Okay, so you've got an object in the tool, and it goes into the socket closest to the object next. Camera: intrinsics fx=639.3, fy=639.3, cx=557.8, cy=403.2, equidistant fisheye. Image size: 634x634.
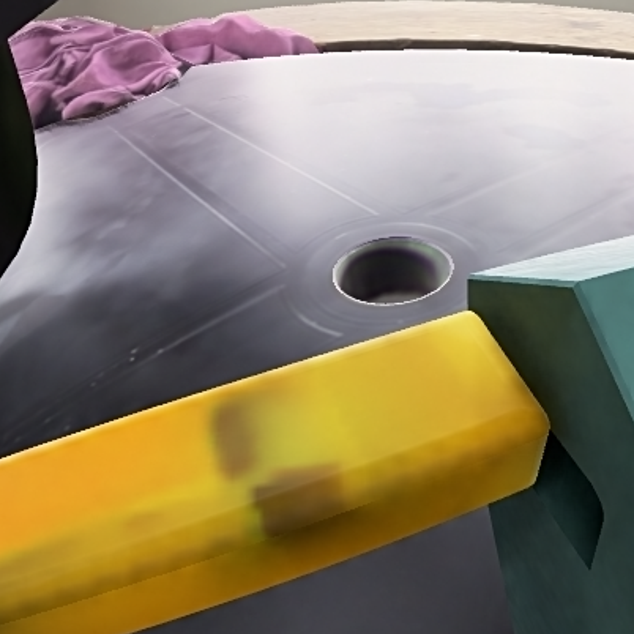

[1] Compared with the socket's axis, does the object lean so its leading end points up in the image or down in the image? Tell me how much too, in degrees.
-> Down, 2°
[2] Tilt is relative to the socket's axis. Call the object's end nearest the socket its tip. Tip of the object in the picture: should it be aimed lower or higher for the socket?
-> higher
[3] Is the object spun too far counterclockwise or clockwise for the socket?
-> Clockwise
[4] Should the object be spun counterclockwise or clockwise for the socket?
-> Counterclockwise
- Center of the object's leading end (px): [511, 391]
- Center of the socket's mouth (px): [550, 473]
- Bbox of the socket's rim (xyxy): [506, 375, 607, 571]
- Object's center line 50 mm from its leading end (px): [115, 513]
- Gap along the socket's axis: 1.7 mm
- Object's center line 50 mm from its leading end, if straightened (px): [120, 528]
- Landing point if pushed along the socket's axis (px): [523, 387]
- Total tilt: 2°
